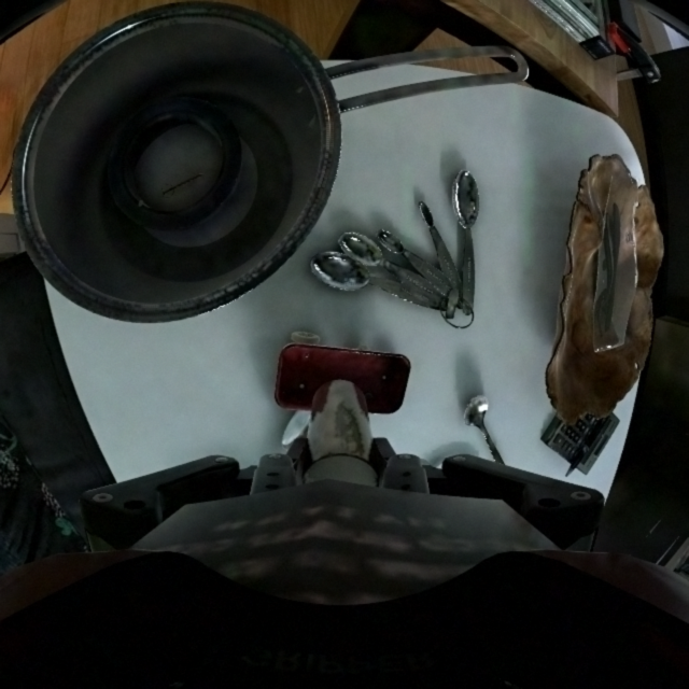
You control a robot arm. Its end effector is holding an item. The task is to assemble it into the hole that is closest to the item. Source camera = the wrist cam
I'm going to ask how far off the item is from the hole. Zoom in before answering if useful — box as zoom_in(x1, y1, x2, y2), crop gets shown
zoom_in(190, 300, 460, 570)
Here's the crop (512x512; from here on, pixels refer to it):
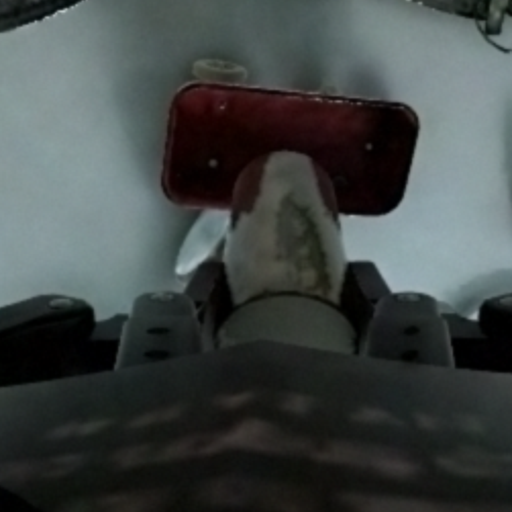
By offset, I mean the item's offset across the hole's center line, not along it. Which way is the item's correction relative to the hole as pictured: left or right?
Right
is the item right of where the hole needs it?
no
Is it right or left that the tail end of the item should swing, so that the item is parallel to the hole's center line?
Right
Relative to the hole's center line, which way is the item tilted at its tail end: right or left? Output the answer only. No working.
Left
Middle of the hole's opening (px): (296, 156)
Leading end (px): (283, 197)
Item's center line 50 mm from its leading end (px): (285, 280)
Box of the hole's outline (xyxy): [164, 86, 420, 213]
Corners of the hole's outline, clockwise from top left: (178, 86), (420, 110), (396, 213), (164, 202)
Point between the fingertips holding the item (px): (286, 298)
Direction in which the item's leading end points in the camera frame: [-0.02, -0.26, 0.97]
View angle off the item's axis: 24.8 degrees
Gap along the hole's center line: 34 mm
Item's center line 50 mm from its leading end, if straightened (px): (332, 277)
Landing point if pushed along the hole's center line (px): (260, 159)
